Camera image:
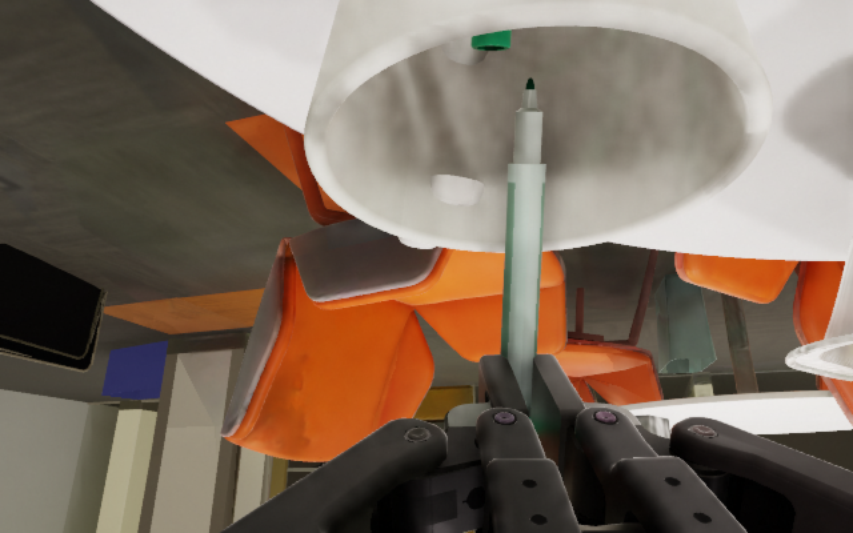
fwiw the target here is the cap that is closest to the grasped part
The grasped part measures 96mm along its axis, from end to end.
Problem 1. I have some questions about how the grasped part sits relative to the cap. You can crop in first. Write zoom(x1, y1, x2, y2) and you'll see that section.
zoom(460, 0, 680, 220)
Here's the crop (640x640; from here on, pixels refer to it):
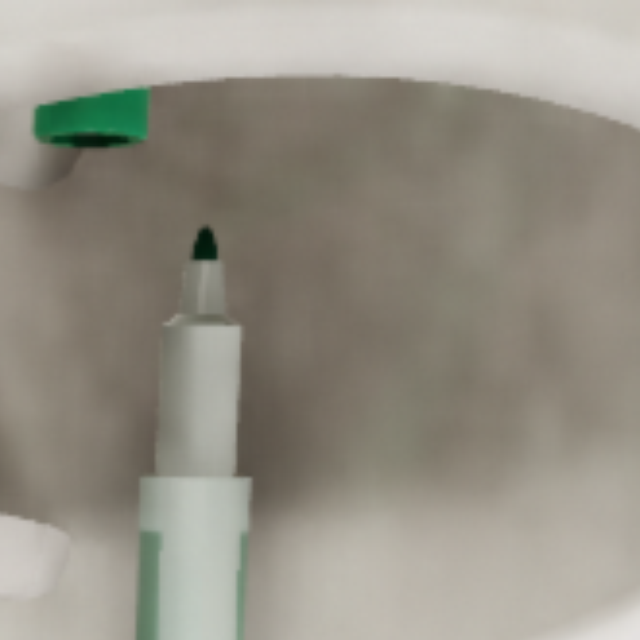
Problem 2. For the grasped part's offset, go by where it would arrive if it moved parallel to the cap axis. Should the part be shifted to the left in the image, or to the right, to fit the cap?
It should be shifted to the left.
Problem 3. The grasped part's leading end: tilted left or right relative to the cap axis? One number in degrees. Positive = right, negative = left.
-1
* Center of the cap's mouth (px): [89, 140]
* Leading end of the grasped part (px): [205, 226]
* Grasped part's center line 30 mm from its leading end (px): [191, 570]
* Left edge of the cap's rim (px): [48, 139]
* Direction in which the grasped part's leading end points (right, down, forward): [0.01, -0.98, -0.21]
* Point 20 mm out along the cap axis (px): [79, 372]
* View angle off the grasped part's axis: 85 deg
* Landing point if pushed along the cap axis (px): [211, 137]
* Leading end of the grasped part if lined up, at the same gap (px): [85, 227]
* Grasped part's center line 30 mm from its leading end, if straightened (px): [185, 570]
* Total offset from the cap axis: 11 mm
